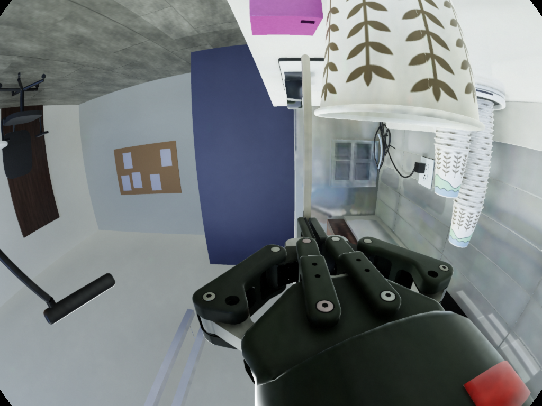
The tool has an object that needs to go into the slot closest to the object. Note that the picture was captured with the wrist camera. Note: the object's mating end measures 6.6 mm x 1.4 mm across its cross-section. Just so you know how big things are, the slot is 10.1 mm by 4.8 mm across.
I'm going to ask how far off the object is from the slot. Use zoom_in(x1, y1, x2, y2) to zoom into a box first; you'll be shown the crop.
zoom_in(260, 0, 360, 100)
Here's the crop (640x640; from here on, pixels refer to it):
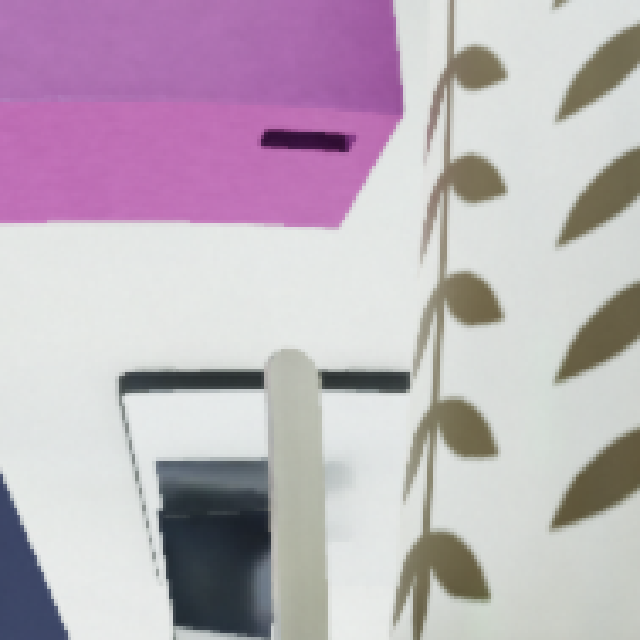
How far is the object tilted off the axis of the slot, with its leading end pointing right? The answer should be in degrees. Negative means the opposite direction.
0
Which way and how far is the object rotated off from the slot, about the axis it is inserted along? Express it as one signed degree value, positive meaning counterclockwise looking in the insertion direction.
-26°
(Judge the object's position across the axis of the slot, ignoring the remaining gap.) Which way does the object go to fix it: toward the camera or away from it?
Toward the camera, 2.0 mm.
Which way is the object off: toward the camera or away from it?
Away from the camera, 2.0 mm.
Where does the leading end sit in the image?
(290, 349)
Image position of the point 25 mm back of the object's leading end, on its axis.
(299, 565)
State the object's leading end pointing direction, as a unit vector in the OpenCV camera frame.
[-0.03, -0.94, -0.33]
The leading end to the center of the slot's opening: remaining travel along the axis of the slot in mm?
25.5 mm
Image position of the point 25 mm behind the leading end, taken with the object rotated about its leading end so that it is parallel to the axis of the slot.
(299, 565)
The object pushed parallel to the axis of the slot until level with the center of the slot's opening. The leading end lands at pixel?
(278, 148)
